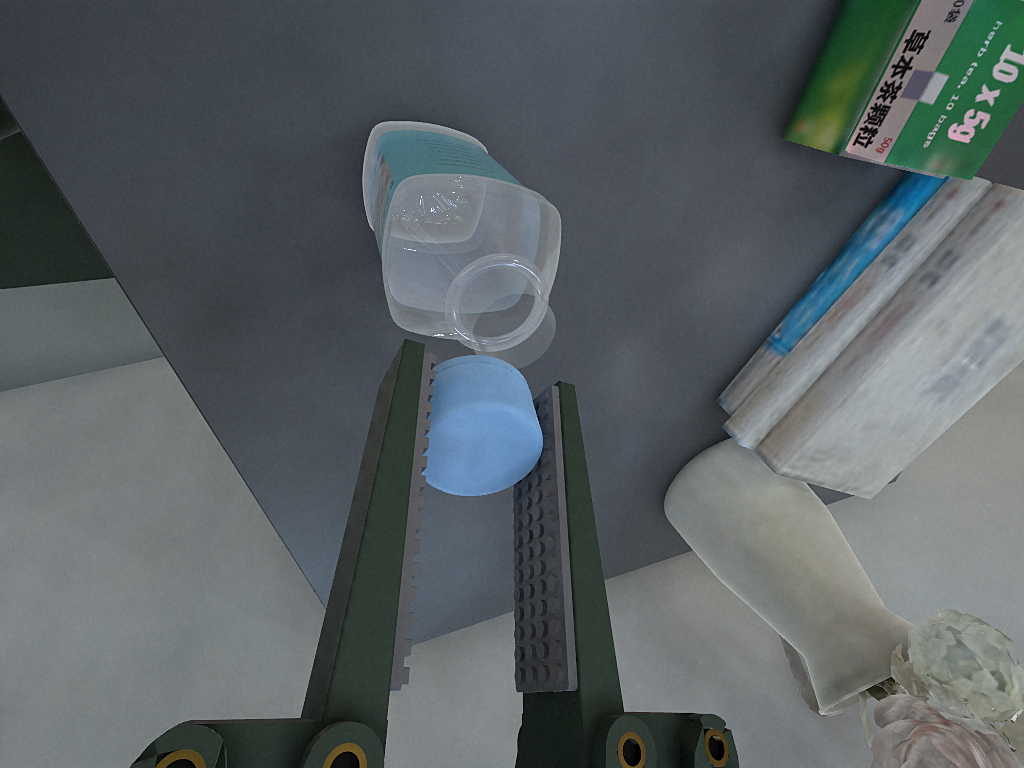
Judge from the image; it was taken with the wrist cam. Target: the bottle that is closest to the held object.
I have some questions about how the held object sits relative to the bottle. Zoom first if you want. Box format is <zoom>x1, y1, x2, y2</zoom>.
<zoom>290, 190, 620, 520</zoom>
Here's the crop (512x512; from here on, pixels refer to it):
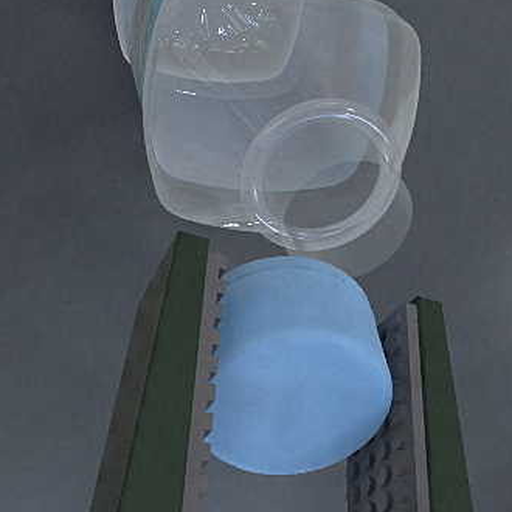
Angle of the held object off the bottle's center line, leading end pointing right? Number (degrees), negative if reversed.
7
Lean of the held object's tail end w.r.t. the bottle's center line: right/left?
left
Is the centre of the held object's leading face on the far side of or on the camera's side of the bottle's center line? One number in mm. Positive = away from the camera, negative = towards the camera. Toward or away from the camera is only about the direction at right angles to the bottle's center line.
2.2
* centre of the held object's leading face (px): [280, 331]
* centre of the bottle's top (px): [323, 180]
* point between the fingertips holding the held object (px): [290, 318]
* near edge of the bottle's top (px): [292, 108]
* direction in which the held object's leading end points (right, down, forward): [-0.17, -0.61, 0.77]
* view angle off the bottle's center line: 32°
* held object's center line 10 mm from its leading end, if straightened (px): [295, 369]
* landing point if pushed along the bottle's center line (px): [241, 230]
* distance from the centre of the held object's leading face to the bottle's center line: 19.3 mm
